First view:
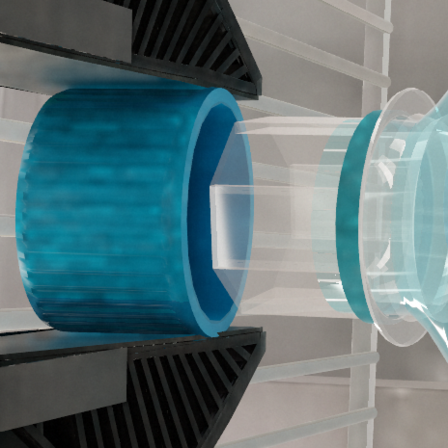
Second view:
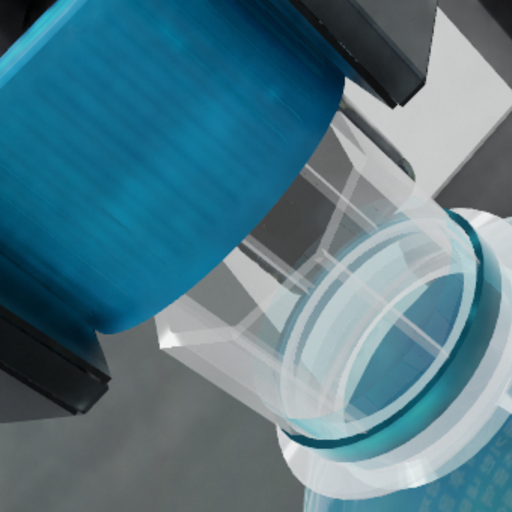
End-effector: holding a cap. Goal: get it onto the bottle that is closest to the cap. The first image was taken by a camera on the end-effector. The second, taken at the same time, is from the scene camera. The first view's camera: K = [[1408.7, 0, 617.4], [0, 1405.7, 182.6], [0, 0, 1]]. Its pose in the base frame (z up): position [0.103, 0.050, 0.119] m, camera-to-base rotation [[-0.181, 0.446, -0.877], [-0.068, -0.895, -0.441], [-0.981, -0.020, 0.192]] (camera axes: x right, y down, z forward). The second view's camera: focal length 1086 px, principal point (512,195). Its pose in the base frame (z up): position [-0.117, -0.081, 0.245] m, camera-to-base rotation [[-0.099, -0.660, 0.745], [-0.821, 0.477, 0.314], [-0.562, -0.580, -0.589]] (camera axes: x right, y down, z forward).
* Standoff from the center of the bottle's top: 2.8 mm
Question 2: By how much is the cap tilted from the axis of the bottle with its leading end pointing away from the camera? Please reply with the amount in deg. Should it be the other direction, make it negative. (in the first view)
+11
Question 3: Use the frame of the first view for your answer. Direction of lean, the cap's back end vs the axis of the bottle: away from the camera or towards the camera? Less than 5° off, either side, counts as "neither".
Towards
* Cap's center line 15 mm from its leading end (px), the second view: (86,75)
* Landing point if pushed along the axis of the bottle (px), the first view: (242,213)
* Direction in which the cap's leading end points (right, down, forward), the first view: [1.00, 0.01, 0.00]
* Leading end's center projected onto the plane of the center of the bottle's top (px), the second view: (242,210)
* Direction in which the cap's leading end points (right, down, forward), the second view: [0.63, 0.65, 0.42]
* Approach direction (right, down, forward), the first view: [0.98, 0.02, -0.19]
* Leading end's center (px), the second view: (219,191)
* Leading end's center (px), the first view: (221,212)
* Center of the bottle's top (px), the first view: (255,213)
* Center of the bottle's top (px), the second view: (252,224)
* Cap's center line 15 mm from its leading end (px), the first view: (103,211)
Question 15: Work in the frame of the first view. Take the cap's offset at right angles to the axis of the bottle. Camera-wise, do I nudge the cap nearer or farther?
farther
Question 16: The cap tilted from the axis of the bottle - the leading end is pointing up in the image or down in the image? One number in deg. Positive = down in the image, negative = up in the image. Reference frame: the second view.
+2
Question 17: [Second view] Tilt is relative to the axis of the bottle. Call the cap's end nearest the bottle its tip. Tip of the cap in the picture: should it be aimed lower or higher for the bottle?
higher
